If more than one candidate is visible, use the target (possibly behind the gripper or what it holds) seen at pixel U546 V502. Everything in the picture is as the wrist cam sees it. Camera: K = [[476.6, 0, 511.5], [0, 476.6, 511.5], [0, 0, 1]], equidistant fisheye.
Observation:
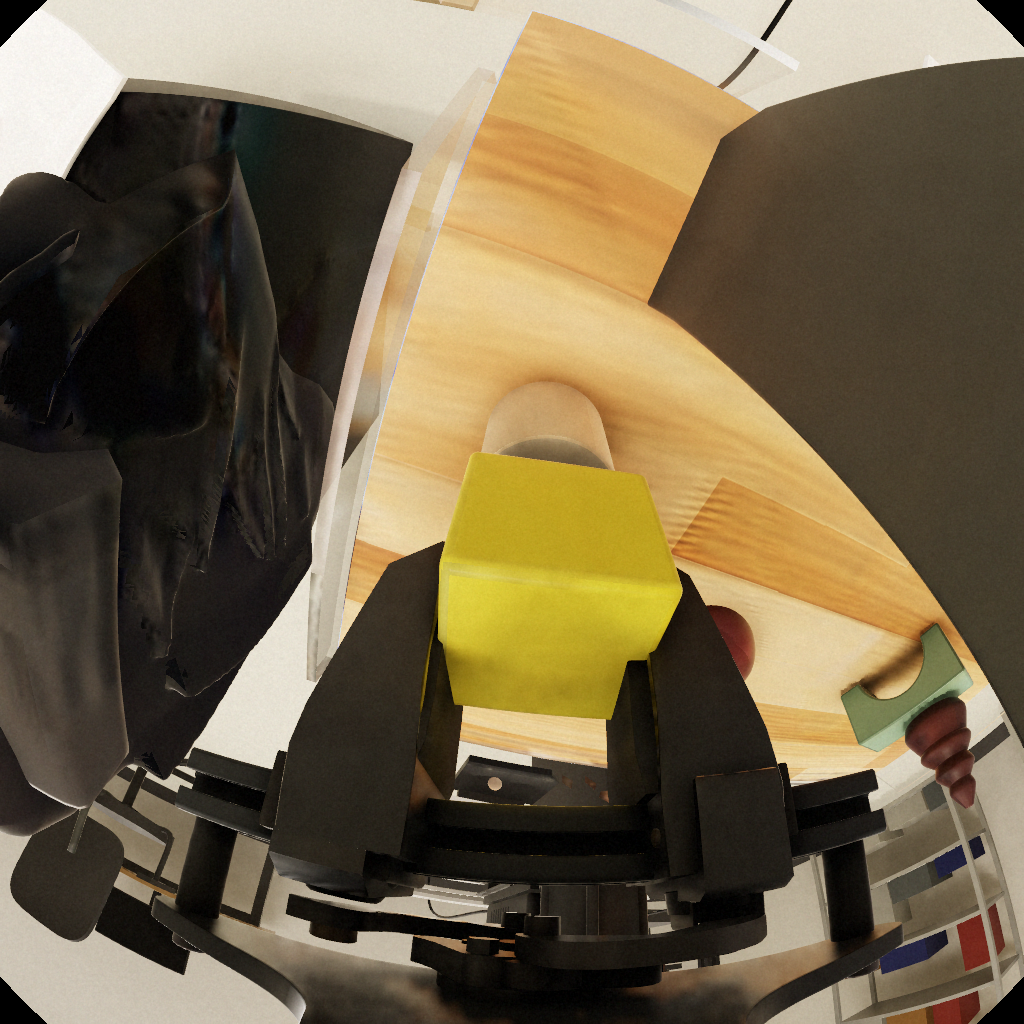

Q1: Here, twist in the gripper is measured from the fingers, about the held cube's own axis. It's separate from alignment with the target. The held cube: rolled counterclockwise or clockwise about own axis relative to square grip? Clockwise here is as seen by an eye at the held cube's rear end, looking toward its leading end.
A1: Clockwise
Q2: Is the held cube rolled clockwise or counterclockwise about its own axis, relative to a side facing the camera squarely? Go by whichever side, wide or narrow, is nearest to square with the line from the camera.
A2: Clockwise
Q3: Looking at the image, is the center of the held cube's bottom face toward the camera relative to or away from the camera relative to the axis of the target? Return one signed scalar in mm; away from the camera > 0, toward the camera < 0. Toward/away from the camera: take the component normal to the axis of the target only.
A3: 0.0
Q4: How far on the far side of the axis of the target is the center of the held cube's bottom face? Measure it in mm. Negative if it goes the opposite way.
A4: 0.0
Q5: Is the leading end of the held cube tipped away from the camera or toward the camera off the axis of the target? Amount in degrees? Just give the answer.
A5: 1° away
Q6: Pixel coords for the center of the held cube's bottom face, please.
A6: [546, 532]
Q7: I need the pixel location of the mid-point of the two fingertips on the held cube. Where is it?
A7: [540, 595]
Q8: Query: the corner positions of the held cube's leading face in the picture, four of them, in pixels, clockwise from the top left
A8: [471, 447], [646, 472], [605, 600], [460, 583]
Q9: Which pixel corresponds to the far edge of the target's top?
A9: [546, 558]
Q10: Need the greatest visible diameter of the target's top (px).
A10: 147
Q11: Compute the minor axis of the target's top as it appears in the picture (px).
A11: 121
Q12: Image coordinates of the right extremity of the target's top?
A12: [620, 501]
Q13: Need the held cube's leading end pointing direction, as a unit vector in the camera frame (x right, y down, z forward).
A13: [0.06, -0.56, 0.83]
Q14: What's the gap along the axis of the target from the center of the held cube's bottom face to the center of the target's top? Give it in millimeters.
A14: 9.6 mm
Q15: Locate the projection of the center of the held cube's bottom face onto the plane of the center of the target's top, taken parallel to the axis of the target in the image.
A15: [546, 502]
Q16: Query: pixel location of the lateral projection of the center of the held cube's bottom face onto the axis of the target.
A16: [546, 532]
